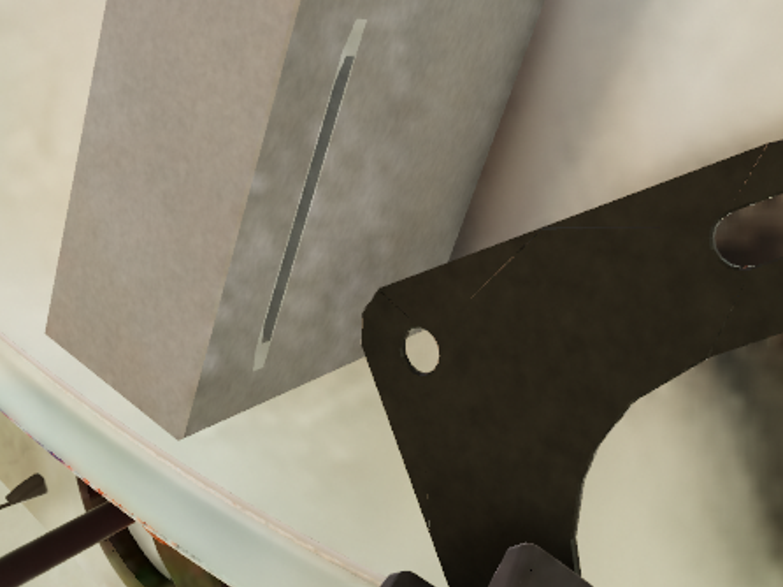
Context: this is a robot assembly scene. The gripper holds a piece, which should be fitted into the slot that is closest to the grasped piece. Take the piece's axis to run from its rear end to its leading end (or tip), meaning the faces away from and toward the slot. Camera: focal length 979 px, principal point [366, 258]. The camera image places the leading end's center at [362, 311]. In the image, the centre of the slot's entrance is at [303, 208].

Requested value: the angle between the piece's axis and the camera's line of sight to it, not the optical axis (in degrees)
59°
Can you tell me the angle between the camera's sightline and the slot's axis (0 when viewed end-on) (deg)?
59°
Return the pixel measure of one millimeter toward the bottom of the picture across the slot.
7.0
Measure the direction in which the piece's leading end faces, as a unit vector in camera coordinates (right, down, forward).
[-0.71, -0.44, 0.54]
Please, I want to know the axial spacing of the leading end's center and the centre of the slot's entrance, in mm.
12.4 mm
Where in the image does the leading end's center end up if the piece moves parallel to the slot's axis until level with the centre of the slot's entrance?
[300, 272]
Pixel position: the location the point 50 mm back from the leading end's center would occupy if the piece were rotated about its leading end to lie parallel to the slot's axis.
[672, 509]
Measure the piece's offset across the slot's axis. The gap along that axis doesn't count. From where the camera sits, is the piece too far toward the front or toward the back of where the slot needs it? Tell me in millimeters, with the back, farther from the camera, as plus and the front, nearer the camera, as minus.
+9.0 mm
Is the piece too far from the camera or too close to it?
Too far from the camera, by 9.0 mm.
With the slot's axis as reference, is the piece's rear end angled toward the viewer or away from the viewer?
toward
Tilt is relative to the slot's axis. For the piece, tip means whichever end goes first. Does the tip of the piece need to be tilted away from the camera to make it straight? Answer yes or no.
no
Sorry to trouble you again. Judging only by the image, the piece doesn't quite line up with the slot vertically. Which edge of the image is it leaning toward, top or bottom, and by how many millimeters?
Bottom, 8.2 mm
